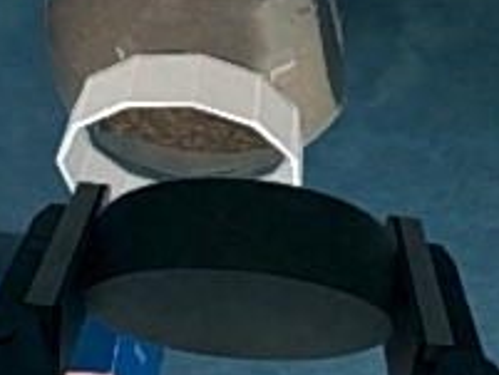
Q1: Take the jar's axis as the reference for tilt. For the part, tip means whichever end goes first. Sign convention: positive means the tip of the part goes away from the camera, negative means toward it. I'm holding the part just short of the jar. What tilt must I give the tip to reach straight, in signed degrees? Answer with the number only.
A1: 8.0

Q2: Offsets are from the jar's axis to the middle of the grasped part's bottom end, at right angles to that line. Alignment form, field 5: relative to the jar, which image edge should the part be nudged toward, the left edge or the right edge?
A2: Left edge

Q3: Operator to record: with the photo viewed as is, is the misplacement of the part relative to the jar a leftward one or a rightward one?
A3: Rightward
